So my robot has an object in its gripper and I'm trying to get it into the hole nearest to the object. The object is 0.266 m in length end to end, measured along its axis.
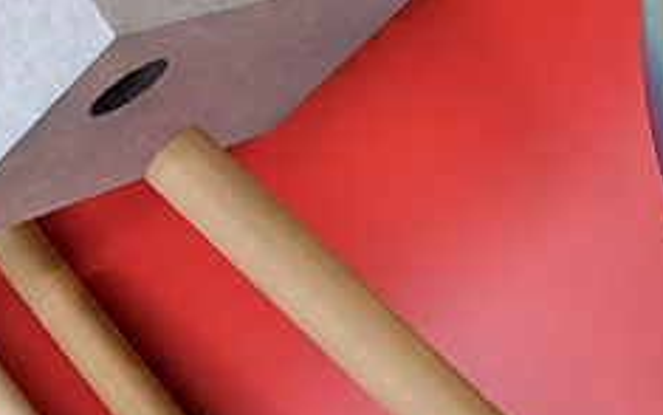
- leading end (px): (169, 149)
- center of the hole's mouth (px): (128, 88)
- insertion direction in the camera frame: [-0.58, -0.78, 0.24]
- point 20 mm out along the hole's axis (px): (257, 275)
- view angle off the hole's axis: 75°
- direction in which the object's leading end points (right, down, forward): [-0.73, -0.64, 0.24]
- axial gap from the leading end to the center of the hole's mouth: 5.6 mm
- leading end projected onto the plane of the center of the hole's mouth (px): (135, 99)
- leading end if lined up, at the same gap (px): (164, 139)
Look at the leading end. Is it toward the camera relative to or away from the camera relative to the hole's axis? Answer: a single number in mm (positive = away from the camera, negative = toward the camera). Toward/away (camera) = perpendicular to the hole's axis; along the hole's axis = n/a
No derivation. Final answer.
+4.6
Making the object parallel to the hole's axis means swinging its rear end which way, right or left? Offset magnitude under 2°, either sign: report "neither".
left
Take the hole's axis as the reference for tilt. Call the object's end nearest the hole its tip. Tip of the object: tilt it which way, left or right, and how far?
11° to the right
